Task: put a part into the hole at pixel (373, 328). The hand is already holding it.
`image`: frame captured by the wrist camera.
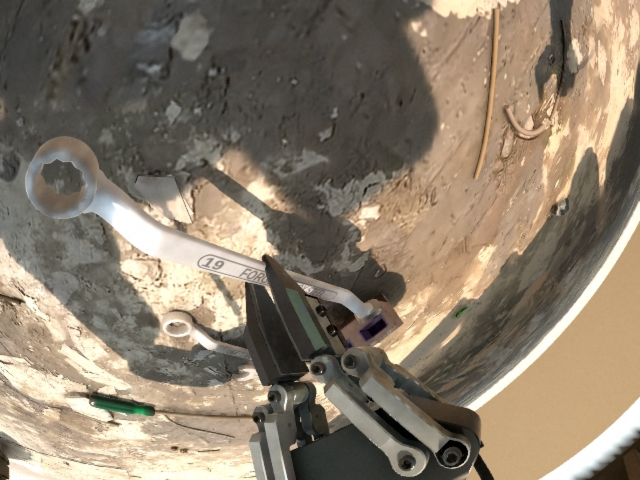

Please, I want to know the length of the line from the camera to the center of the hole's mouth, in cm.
30.0 cm

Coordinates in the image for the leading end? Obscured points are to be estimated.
[372, 312]

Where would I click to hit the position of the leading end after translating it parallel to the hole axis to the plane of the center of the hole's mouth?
[379, 312]

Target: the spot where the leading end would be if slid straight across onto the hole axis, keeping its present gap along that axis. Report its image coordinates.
[365, 329]

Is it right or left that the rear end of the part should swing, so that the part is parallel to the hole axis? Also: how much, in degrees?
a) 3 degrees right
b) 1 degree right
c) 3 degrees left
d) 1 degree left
a

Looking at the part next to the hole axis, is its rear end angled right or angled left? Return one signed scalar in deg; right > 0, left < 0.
-3

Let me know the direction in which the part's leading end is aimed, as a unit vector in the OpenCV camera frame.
[0.49, 0.29, 0.82]

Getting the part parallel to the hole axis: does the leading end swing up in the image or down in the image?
up

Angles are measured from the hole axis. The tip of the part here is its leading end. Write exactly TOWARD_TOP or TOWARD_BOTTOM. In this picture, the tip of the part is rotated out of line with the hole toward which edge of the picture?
TOWARD_BOTTOM

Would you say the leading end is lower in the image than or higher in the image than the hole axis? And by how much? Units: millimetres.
higher, 16.9 mm

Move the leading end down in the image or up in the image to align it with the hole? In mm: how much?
down, 16.9 mm

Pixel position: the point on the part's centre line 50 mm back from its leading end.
[353, 308]

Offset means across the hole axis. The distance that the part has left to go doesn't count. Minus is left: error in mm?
7.5 mm

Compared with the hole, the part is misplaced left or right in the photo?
Right
